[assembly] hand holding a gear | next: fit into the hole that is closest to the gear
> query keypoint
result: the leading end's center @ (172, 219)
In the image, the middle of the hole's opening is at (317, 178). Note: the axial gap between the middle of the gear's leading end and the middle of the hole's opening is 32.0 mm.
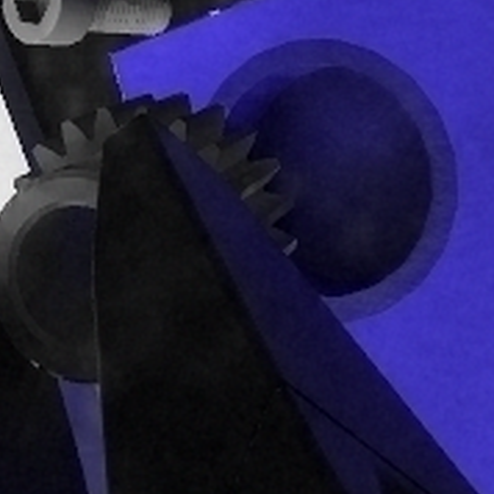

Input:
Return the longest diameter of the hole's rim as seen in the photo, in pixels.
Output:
236 px
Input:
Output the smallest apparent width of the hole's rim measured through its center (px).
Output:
218 px
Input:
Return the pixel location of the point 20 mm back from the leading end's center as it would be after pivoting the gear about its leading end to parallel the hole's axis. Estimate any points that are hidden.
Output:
(63, 245)
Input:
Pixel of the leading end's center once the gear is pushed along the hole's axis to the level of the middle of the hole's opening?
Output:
(288, 192)
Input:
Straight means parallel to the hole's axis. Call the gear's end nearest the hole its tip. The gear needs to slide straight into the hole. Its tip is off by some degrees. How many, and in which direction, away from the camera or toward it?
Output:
2 degrees, away from the camera.
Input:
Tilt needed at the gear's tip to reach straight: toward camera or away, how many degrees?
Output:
Toward, 2°
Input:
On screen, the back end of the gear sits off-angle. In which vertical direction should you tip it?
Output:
Up
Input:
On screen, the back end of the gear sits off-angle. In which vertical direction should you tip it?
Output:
Up
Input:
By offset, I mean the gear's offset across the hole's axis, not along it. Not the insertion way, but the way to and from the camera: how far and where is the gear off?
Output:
3.8 mm too far from the camera
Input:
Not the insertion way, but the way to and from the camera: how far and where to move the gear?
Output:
3.8 mm closer to the camera
